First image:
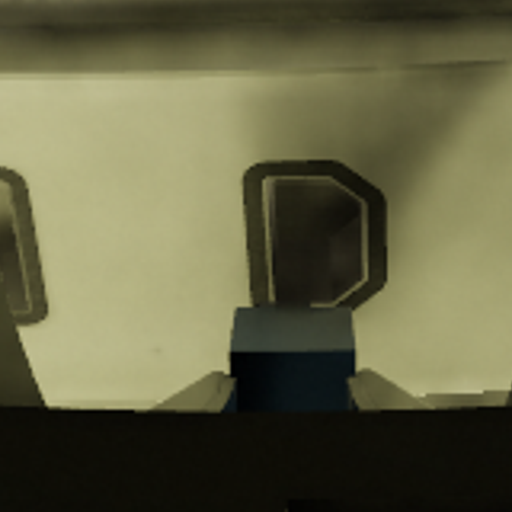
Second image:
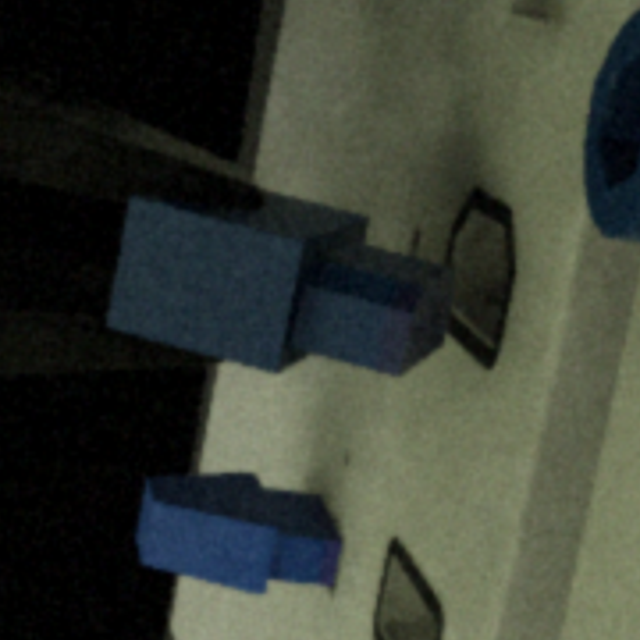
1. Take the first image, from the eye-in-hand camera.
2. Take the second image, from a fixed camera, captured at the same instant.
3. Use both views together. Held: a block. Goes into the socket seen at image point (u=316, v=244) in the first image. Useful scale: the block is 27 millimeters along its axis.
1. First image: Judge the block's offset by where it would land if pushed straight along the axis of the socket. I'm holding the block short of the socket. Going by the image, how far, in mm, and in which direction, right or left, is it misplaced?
2.4 mm, left
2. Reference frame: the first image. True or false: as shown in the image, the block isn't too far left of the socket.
False
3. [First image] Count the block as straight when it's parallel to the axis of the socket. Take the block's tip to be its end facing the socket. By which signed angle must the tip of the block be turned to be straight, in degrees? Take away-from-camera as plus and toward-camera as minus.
-28°
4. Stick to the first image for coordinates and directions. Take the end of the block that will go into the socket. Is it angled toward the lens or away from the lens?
Away from the lens
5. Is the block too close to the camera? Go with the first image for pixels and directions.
No.
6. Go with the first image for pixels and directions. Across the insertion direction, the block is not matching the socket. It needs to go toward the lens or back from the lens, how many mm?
Toward the lens, 12.9 mm.
